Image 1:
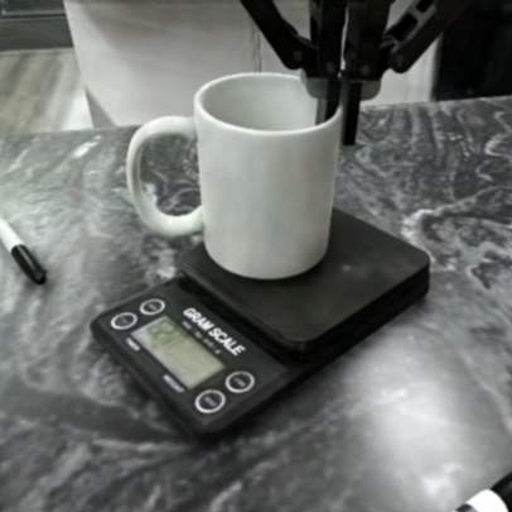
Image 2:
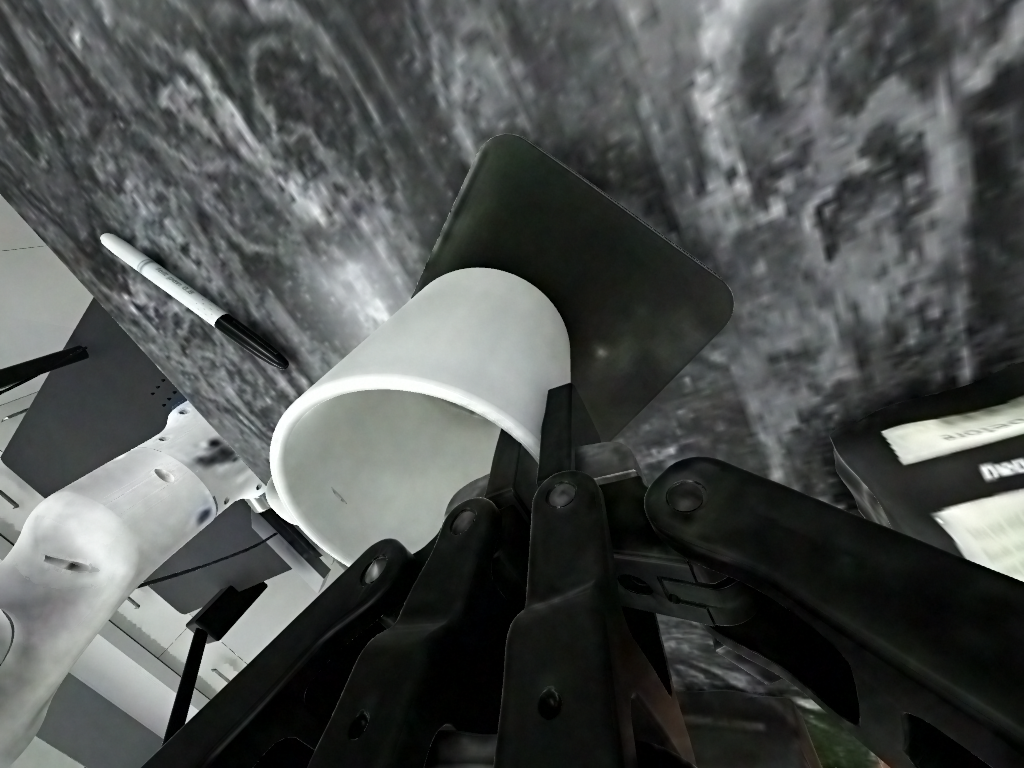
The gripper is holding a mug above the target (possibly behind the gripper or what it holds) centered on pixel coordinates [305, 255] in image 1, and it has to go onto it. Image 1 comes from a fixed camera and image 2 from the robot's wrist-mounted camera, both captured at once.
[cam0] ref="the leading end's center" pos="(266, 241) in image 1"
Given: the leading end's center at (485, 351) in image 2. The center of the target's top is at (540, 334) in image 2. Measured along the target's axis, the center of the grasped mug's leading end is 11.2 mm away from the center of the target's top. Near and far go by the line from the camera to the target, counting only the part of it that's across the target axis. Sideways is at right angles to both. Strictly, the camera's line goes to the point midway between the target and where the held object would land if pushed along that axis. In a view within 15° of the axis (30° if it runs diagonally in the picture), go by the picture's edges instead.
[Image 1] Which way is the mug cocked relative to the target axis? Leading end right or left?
Left
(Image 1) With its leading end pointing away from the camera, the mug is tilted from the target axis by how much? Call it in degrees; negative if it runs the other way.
5
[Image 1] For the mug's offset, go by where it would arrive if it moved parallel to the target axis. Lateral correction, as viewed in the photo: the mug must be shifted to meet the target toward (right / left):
Right
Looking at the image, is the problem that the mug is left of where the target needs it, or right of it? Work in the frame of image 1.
It's left of it.
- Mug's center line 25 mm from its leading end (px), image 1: (267, 209)
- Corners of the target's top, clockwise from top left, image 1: (169, 255), (308, 193), (440, 256), (300, 349)
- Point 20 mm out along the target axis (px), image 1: (304, 229)
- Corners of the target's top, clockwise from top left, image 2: (491, 115), (753, 300), (572, 481), (381, 360)
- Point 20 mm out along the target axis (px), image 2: (532, 350)
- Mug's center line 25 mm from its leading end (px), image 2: (474, 377)
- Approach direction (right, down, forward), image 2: [0.22, -0.46, 0.86]
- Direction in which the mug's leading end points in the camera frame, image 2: [0.13, -0.51, 0.85]
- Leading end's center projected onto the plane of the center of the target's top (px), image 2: (492, 342)
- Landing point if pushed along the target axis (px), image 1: (267, 255)
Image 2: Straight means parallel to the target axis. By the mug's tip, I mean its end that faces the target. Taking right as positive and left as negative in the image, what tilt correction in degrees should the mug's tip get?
6°
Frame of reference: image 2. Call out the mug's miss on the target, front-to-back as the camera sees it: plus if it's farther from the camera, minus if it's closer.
+17.1 mm
